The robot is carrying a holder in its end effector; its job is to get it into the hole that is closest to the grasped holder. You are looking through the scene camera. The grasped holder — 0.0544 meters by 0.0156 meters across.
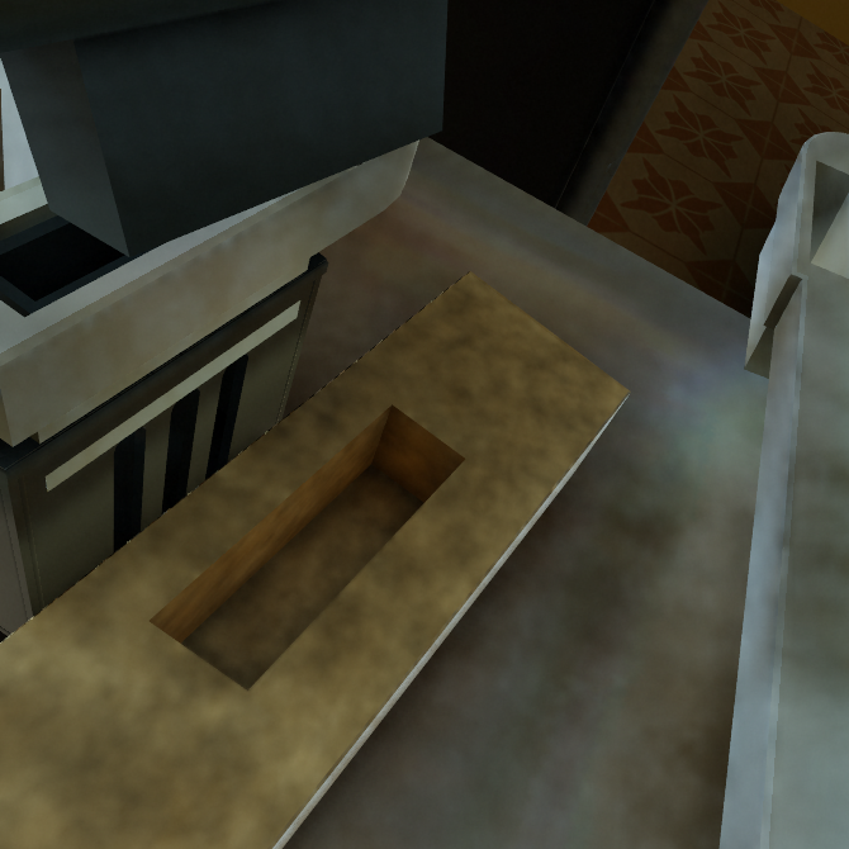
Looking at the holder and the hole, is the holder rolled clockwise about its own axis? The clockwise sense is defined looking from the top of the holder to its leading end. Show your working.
Across its leading end, its midline runs from [89, 233] to [410, 114]
Matched to the hole, that would run from [105, 242] to [398, 109]
So it's rolled about 5° clockwise
Answer: yes
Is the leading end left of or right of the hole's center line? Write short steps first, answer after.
Leading end at [276, 164], hole at [329, 528]
Gap along the axis ≈ 69.2 mm
Pushed straight in, it lands at [232, 512]
Its miss has a component of 98.7 px left
Scale that way ≈ 6.69 px/mm
Offset = 98.7 / 6.69 = 14.8 mm
Answer: left
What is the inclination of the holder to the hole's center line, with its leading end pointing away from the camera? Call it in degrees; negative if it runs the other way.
-10
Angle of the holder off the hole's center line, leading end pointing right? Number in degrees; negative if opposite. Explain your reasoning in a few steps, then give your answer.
Leading end at [276, 164]
10 mm back along its center line: [265, 56]
If it were straight, that would be at [288, 73]
The difference has a component of 28.0 px left
At about 13.06 px/mm, that's 28.0 / 13.06 = 2.1 mm
Its top leans asin(2.1 / 10) = 12° that way, so its leading end points right
Answer: 12
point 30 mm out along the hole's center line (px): [361, 426]
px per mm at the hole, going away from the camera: 5.3
